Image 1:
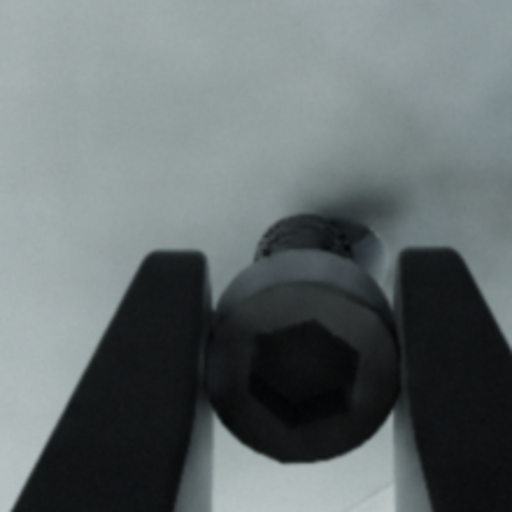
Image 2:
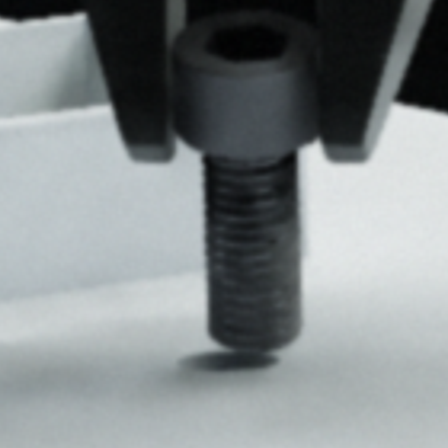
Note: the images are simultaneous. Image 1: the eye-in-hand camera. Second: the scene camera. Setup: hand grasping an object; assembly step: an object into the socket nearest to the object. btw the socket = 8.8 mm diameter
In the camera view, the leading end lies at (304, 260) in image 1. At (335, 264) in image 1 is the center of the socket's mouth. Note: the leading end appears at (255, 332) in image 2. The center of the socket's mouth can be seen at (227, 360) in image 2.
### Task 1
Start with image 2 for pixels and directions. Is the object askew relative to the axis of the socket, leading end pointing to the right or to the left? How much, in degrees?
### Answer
Right, 1 degree

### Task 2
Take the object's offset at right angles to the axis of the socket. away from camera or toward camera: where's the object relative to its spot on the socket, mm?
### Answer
toward camera, 2.6 mm

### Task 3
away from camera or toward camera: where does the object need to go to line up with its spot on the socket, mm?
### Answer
away from camera, 2.6 mm

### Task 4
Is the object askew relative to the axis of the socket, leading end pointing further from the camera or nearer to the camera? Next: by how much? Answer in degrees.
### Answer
Further, 18 degrees

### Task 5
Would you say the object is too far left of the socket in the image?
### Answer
No

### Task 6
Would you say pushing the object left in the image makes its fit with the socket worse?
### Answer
No

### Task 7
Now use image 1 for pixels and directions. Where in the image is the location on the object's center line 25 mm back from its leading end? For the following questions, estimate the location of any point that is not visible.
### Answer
(303, 359)

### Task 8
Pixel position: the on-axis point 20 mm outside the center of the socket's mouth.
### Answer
(344, 411)

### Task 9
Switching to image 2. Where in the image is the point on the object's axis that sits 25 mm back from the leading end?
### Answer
(247, 73)

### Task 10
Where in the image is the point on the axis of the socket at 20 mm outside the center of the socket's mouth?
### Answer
(222, 132)

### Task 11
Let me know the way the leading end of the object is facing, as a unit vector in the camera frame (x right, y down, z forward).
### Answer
[0.03, 0.87, 0.49]

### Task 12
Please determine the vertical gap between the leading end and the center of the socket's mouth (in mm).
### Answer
2.9 mm

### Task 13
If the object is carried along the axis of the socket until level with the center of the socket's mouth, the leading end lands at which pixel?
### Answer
(256, 365)

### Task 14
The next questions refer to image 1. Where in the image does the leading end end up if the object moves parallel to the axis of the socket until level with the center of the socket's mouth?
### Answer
(303, 241)

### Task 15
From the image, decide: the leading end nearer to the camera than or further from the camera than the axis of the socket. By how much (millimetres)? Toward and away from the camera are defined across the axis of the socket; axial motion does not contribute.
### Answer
Nearer, 2.5 mm

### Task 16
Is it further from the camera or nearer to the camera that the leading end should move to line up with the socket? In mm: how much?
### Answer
Further, 2.5 mm

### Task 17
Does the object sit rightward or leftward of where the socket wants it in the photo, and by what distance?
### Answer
Leftward, 2.6 mm

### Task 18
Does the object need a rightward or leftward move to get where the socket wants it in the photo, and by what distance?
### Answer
Rightward, 2.6 mm
